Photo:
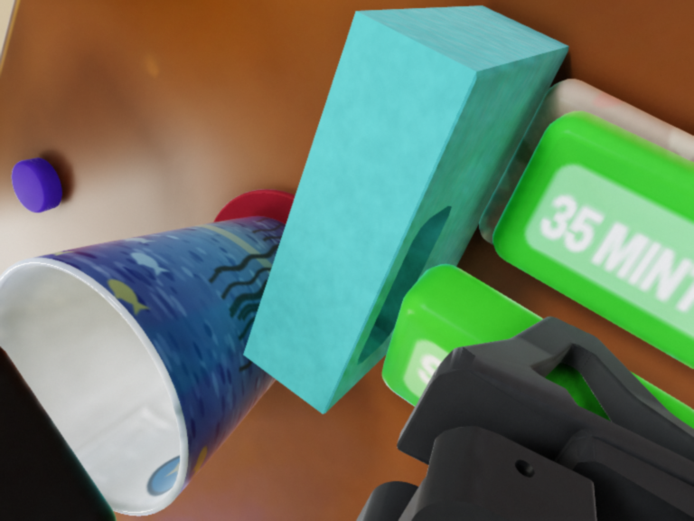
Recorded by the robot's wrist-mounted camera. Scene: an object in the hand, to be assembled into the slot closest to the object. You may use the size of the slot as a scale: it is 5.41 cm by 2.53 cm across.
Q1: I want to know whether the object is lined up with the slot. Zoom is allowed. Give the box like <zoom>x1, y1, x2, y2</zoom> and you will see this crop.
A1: <zoom>220, 140, 570, 490</zoom>
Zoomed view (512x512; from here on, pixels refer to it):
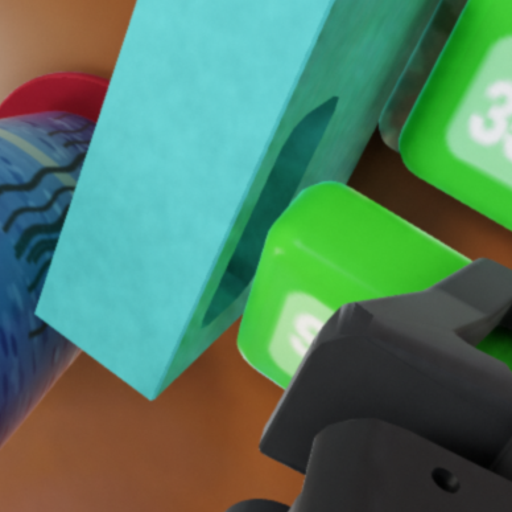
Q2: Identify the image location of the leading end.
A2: (267, 263)
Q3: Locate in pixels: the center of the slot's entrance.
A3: (268, 215)
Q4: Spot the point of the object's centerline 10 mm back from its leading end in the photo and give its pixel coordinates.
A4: (309, 291)
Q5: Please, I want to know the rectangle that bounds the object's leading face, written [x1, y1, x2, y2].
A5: [231, 182, 307, 335]
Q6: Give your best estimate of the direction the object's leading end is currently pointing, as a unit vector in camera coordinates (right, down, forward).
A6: [-0.80, -0.51, 0.30]
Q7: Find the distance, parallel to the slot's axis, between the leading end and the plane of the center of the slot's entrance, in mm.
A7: 5.2 mm
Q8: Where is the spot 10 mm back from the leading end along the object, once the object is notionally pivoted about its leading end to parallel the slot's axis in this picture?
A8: (309, 291)
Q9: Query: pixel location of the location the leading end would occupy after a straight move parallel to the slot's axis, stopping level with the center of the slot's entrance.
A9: (246, 249)
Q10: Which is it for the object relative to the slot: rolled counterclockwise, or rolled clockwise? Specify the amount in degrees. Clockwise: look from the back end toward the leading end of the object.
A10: counterclockwise, 21°
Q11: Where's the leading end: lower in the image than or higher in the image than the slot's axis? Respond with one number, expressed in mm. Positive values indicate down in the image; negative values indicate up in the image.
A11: +8.1
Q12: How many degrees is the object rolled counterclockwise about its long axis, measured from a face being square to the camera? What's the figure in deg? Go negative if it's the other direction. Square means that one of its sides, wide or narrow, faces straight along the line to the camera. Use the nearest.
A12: -34
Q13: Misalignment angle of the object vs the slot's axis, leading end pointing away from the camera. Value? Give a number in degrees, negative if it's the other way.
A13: 0
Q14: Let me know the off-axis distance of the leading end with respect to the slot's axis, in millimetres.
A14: 8.1 mm
